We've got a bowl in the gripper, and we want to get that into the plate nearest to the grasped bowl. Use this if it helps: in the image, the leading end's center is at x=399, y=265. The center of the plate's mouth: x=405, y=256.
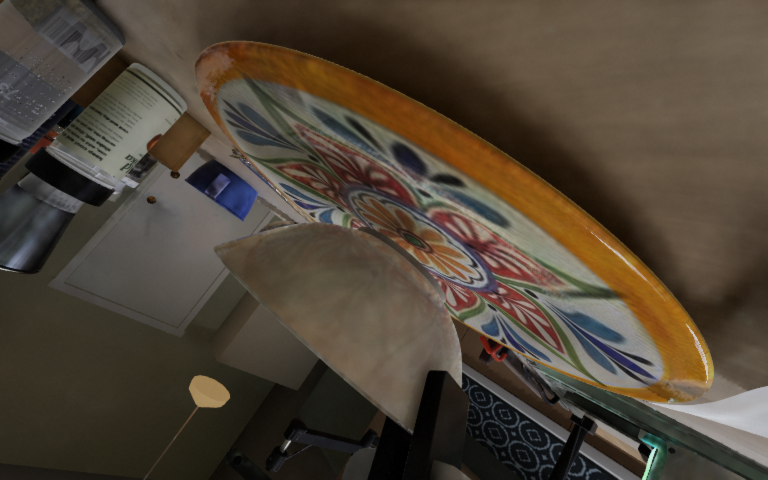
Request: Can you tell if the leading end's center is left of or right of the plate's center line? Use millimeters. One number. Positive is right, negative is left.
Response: 0.4
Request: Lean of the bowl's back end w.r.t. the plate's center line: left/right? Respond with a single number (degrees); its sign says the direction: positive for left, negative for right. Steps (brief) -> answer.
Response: Leading end at x=399, y=265
50 mm back along its center line: x=336, y=340
If it were straight, that would be at x=345, y=346
The difference has a component of 11.0 px left
At about 1.99 px/mm, that's 11.0 / 1.99 = 5.5 mm
Its back end leans asin(5.5 / 50) = 6° that way, so its leading end points right
Answer: 6
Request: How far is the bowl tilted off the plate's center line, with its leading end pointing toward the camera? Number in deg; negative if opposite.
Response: -5
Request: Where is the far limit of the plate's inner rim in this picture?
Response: x=392, y=275
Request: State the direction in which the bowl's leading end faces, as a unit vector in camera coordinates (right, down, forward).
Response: [0.64, -0.72, 0.27]
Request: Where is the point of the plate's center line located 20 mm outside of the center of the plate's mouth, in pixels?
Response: x=386, y=284
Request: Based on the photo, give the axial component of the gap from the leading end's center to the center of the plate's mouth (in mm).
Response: 9.3
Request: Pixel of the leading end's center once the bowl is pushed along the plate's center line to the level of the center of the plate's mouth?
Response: x=408, y=251
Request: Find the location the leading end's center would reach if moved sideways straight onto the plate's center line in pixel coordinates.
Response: x=396, y=269
